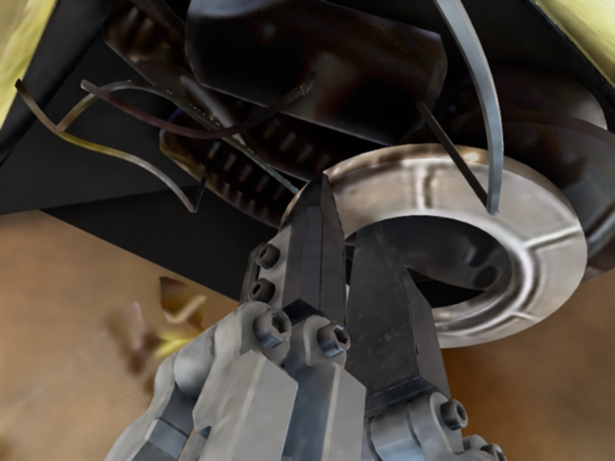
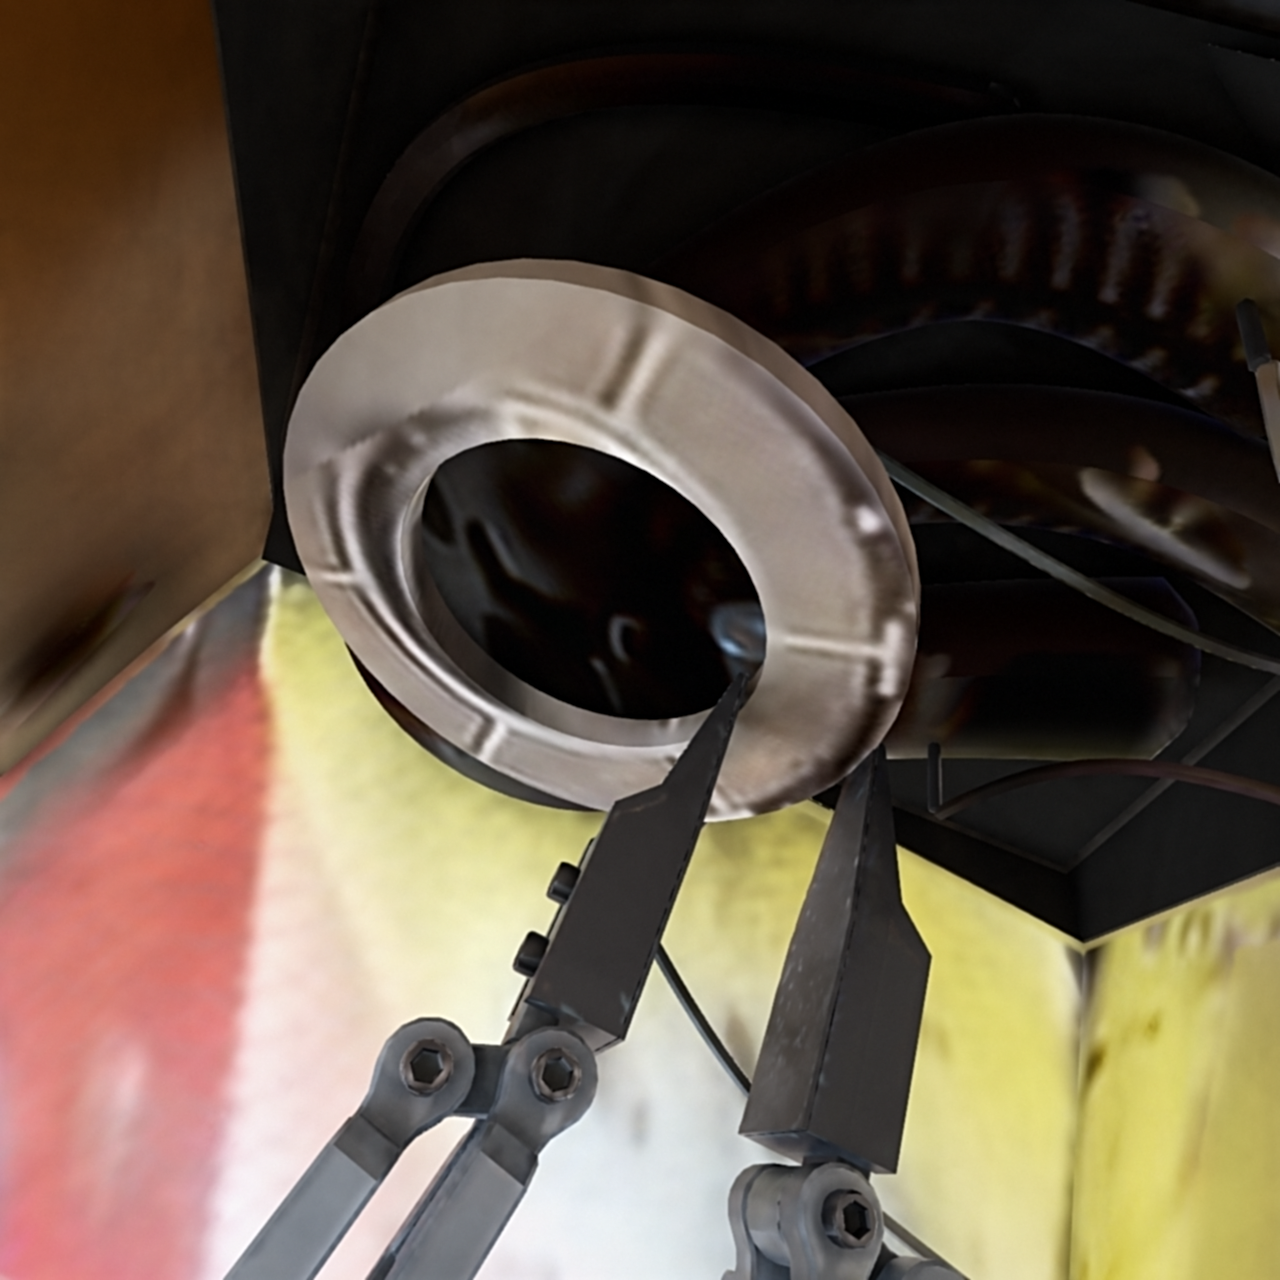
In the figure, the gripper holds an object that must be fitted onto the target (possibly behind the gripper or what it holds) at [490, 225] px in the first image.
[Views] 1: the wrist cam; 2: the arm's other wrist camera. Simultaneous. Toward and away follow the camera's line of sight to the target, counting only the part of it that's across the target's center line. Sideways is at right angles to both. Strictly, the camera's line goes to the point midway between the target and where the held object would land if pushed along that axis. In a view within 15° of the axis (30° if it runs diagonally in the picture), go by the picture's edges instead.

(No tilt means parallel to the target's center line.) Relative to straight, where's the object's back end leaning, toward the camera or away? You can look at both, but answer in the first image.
It's leaning toward the camera.
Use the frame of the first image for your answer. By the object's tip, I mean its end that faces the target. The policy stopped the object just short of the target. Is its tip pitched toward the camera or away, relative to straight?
Its tip is pitched away from the camera.
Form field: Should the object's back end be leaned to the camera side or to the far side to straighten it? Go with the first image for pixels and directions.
The back end should be leaned 6° to the far side.
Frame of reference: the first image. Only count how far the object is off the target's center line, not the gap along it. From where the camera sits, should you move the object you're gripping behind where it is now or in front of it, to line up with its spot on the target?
In front
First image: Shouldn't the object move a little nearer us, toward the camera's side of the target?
Yes
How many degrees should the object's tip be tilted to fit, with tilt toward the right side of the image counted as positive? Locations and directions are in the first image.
9°
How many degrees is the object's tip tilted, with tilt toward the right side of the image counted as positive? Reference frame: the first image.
-9°
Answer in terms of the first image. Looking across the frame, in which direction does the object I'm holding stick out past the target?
To the left.
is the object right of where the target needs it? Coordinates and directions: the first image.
no
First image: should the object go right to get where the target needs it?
yes
